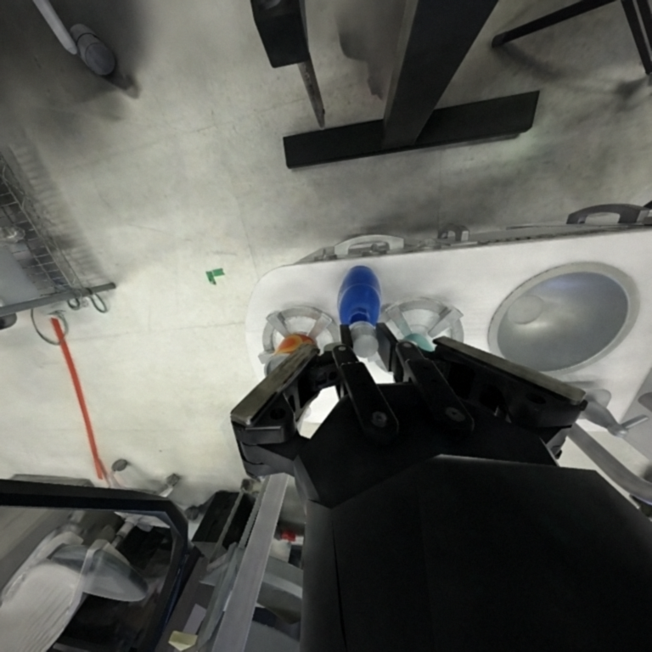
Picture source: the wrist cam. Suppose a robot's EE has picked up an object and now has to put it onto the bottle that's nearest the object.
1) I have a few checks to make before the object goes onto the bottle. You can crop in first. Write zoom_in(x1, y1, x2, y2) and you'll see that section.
zoom_in(320, 280, 420, 380)
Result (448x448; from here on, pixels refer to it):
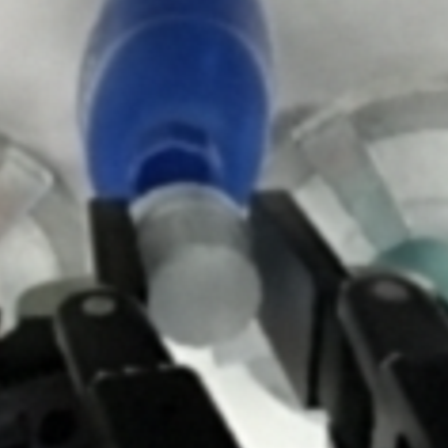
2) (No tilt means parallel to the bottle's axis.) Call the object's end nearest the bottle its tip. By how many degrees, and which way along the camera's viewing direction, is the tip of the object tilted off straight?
5° away from the camera
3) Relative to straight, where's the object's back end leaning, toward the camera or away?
It's leaning toward the camera.
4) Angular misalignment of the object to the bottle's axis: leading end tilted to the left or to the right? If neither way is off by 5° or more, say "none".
Left
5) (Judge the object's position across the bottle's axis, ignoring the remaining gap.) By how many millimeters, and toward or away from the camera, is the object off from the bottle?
2 mm away from the camera.
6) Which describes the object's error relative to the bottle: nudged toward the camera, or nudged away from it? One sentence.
It's nudged away from the camera.
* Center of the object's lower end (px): [181, 245]
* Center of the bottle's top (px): [174, 183]
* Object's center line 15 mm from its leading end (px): [195, 277]
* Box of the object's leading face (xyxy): [114, 181, 248, 306]
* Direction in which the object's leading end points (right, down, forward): [-0.01, -0.32, 0.95]
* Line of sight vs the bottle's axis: 23°
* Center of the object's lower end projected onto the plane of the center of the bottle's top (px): [180, 191]
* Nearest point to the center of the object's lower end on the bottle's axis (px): [175, 236]
